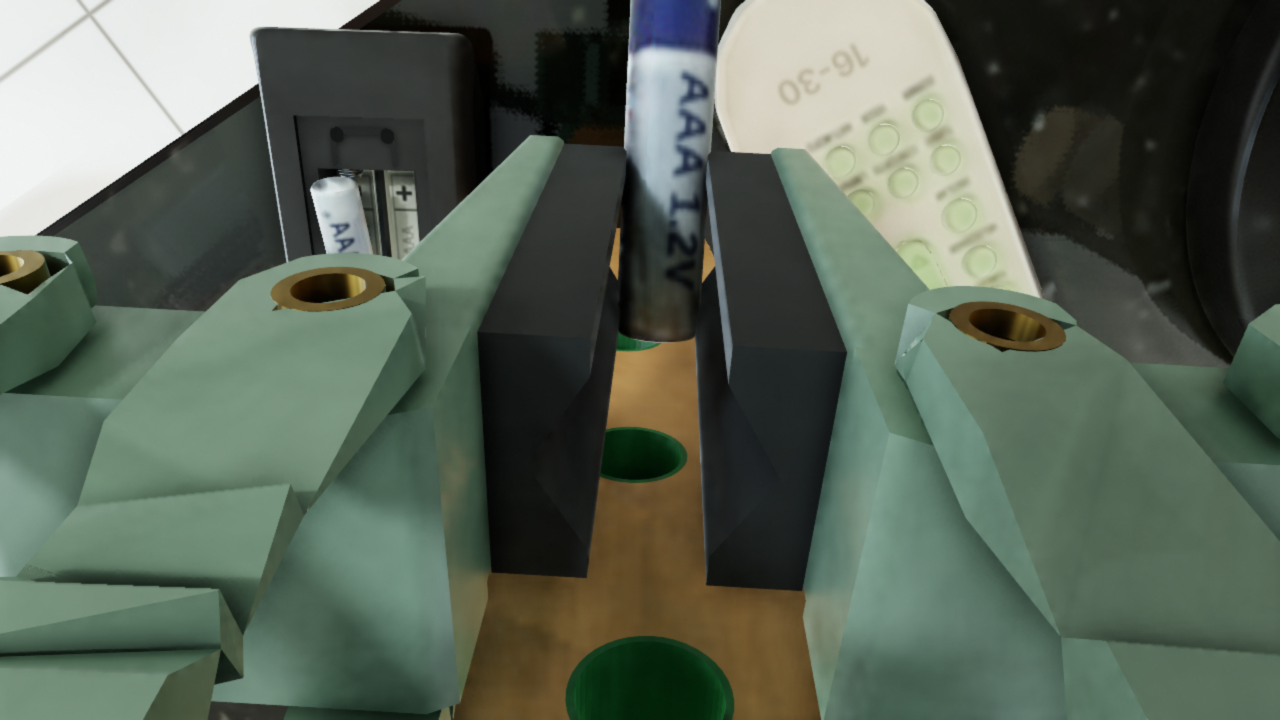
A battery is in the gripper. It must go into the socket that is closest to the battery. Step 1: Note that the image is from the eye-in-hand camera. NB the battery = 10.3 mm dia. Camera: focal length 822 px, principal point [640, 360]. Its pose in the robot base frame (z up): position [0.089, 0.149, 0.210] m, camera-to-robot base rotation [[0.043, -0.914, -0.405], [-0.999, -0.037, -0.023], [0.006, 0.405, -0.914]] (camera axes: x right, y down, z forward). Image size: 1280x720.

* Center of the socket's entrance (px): [632, 453]
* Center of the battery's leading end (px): [656, 336]
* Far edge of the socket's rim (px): [634, 429]
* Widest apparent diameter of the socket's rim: 99 px
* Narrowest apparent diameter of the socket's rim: 50 px
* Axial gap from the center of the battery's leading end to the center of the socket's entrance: 0.0166 m
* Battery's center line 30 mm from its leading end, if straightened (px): [670, 84]
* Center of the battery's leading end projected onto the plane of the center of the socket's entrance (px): [650, 452]
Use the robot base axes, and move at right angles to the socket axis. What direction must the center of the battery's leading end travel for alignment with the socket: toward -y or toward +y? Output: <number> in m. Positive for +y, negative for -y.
0.0024
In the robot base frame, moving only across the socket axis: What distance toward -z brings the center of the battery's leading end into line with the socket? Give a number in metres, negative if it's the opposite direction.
-0.0004
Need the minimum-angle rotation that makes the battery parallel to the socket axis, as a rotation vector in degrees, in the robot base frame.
[0, -11, 1]
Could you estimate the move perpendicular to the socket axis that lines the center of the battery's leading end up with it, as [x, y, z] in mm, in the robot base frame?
[0.0, 2.4, 0.4]
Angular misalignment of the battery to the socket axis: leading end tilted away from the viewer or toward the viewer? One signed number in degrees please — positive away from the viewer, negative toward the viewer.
-11.1
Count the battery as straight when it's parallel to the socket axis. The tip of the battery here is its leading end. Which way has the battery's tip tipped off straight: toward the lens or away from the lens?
Toward the lens, by 11.1°.
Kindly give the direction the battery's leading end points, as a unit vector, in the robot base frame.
[-0.98, 0.01, 0.19]
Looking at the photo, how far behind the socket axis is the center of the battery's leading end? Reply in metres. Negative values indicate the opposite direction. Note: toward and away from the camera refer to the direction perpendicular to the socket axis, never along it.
0.0005
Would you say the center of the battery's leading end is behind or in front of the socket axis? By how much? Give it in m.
Behind, 0.0005 m
